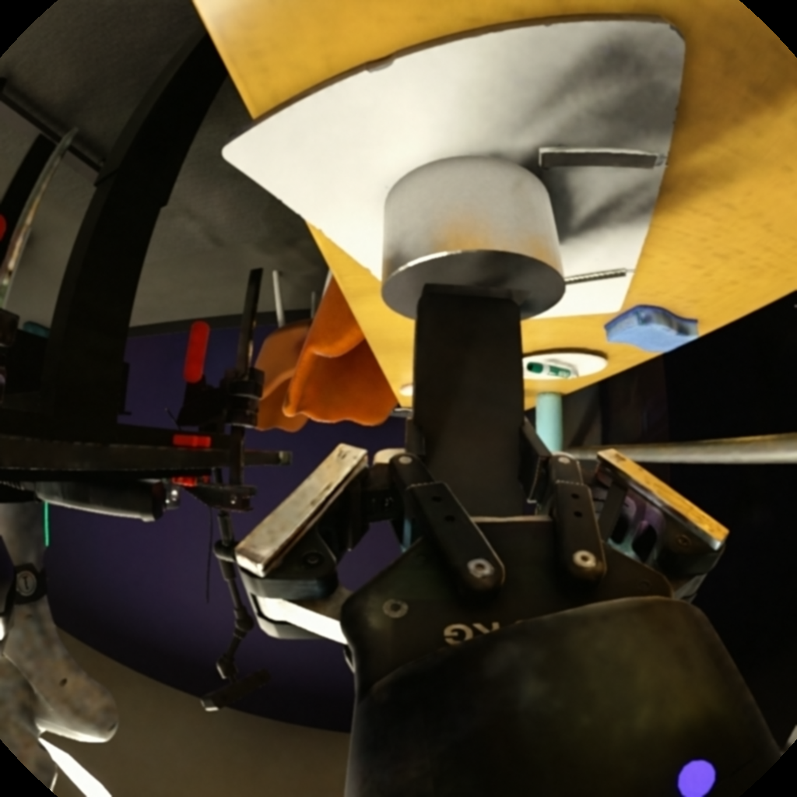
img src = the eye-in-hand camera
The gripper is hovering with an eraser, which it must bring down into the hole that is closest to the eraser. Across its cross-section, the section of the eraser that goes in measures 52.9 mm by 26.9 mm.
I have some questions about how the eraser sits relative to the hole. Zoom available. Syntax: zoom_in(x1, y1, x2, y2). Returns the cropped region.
zoom_in(290, 210, 610, 530)
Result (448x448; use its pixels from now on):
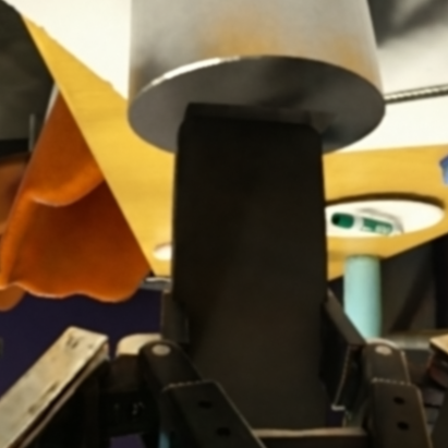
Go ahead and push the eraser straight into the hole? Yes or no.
No. Swing the eraser's rear end 2.2° away from the viewer, pivoting on its leading end. Shift the eraser 4.7 mm to the right and 3.9 mm toward the viewer. Then slide it straight in.
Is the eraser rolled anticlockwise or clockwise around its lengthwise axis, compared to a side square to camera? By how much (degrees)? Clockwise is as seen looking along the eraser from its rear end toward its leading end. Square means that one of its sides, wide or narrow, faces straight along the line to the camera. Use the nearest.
11.0° clockwise
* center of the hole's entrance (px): (257, 123)
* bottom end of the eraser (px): (245, 132)
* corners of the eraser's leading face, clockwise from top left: (185, 113), (314, 123), (295, 150), (180, 143)
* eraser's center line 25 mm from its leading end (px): (246, 196)
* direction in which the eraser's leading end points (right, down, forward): [0.04, -0.98, 0.17]
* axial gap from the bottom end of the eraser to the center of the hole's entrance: 2.1 mm
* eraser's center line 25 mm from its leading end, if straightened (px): (247, 197)
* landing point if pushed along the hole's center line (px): (244, 127)
